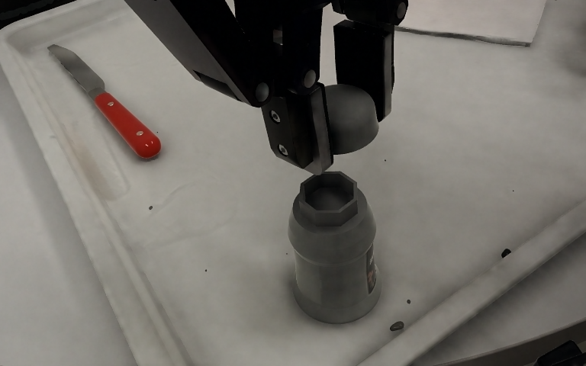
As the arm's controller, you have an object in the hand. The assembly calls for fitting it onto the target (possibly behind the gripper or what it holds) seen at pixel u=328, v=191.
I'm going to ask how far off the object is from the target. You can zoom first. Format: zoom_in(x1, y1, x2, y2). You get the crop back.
zoom_in(260, 90, 440, 270)
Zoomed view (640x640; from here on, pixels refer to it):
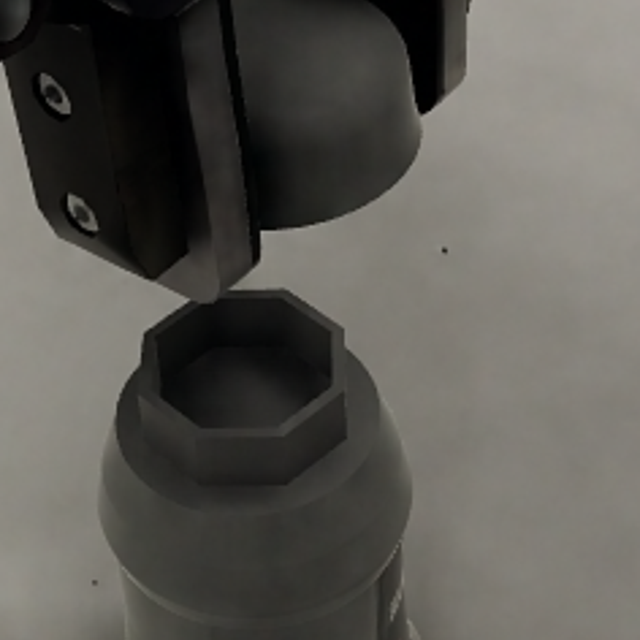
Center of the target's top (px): (242, 360)
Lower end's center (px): (276, 136)
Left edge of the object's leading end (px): (133, 151)
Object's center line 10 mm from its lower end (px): (268, 60)
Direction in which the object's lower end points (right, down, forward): [0.14, 0.72, 0.68]
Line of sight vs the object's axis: 53 degrees
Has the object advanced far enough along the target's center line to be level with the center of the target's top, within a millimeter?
No
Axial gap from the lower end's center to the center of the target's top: 24.4 mm
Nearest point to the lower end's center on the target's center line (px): (227, 199)
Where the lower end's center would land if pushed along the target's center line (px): (286, 298)
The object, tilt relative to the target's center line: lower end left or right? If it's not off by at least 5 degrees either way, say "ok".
ok
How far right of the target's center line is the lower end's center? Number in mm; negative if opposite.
5.6
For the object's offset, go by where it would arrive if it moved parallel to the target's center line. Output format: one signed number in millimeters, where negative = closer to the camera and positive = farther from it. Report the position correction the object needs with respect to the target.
-9.6
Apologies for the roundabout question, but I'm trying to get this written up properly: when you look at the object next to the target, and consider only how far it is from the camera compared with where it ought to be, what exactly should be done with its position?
Move it closer to the camera
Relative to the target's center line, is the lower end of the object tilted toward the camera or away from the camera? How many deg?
Toward, 2 degrees
